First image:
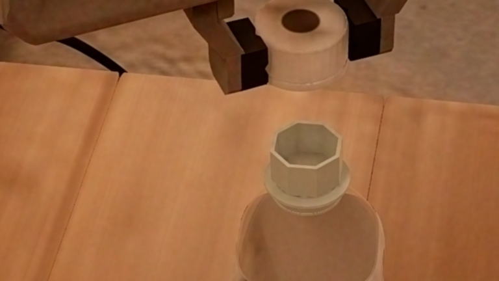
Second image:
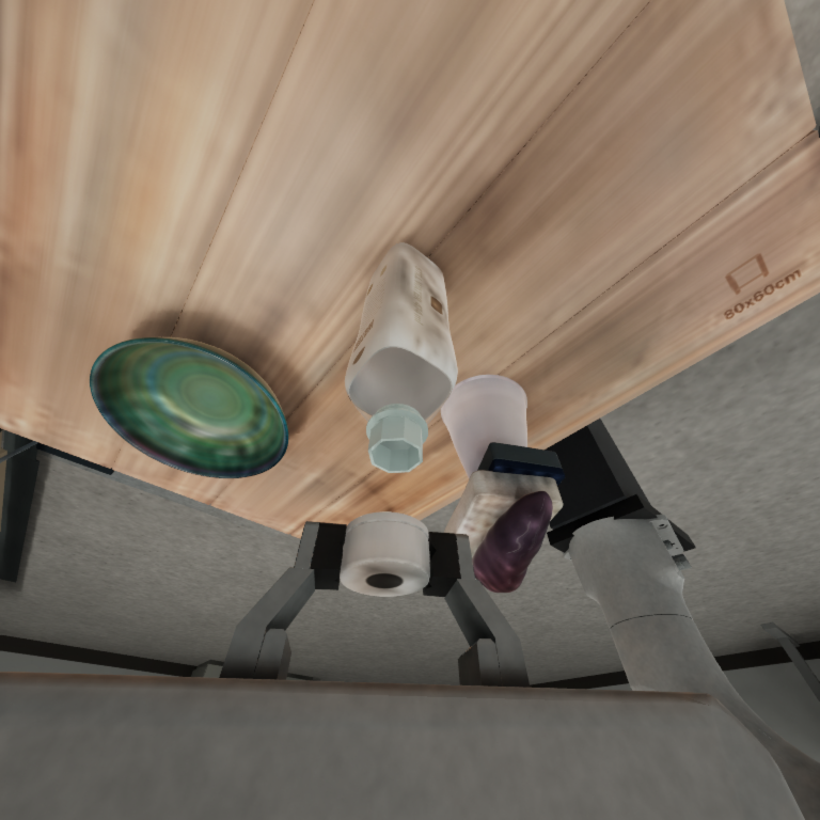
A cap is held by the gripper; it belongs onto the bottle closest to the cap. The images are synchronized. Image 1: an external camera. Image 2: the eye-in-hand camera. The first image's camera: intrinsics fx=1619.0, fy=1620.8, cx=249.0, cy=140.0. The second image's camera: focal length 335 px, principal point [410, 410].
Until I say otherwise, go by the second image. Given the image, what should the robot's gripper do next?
Move the cap 1.5 mm right. Then guide it straight on.
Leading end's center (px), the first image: [300, 62]
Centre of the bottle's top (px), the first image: [306, 143]
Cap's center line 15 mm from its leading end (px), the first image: [300, 26]
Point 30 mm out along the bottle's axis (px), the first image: [305, 78]
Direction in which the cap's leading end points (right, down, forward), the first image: [0.02, 0.74, 0.67]
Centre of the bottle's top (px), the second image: [395, 456]
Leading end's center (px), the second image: [387, 533]
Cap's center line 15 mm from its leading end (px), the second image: [385, 574]
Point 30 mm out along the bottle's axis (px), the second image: [392, 514]
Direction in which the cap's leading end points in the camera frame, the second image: [0.00, -0.67, 0.74]
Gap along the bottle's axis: 38.0 mm
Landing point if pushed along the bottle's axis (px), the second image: [392, 456]
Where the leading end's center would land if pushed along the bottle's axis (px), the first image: [302, 145]

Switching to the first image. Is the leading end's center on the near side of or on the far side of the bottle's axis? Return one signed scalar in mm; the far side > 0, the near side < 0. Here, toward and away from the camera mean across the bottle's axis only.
-0.7
